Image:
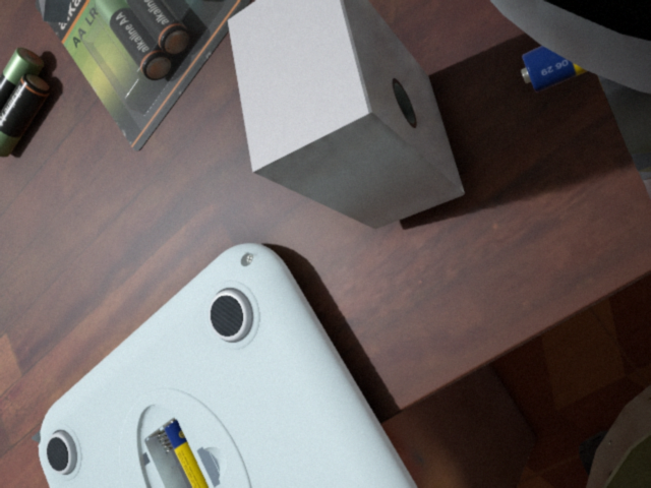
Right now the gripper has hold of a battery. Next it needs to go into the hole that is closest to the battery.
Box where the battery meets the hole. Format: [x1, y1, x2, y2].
[310, 0, 580, 270]
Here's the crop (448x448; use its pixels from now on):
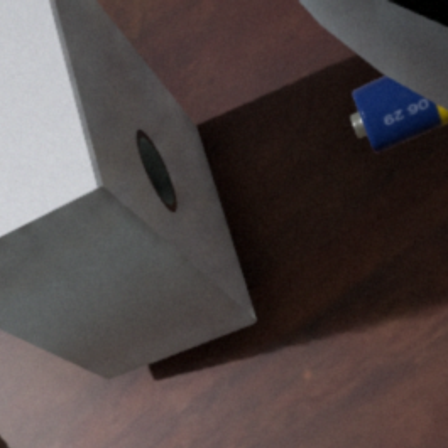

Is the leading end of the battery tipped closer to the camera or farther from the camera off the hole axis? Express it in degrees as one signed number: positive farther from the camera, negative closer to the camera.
-1

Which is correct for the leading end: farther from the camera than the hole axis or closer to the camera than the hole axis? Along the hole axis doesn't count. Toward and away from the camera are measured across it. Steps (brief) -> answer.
Leading end at [353, 127], hole at [157, 171]
Gap along the axis ≈ 28.4 mm
Pushed straight in, it lands at [184, 206]
Its miss has a component of 10.6 px farther from the camera
Scale that way ≈ 1.37 px/mm
Offset = 10.6 / 1.37 = 7.7 mm
Answer: farther
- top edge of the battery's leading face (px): [342, 98]
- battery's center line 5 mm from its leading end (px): [387, 112]
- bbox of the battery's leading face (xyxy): [342, 98, 364, 156]
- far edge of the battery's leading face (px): [353, 126]
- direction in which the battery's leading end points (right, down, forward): [-0.84, 0.32, 0.43]
